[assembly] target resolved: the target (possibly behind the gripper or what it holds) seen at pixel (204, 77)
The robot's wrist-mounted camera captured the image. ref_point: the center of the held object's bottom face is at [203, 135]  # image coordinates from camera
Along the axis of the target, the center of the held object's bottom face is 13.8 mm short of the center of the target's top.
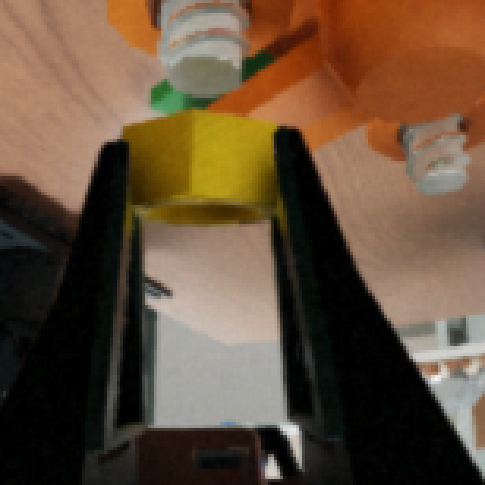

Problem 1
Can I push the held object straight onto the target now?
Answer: No. Tilt the held object's tail end 12° toward the viewer, pivoting on its leading end. Then guide it straight on.
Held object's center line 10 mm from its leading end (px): [203, 184]
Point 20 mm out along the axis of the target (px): [203, 162]
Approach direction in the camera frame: [0.01, -0.87, 0.49]
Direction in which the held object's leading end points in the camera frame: [0.01, -0.95, 0.30]
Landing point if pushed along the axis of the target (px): [203, 78]
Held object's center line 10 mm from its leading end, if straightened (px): [203, 181]
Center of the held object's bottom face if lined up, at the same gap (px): [203, 135]
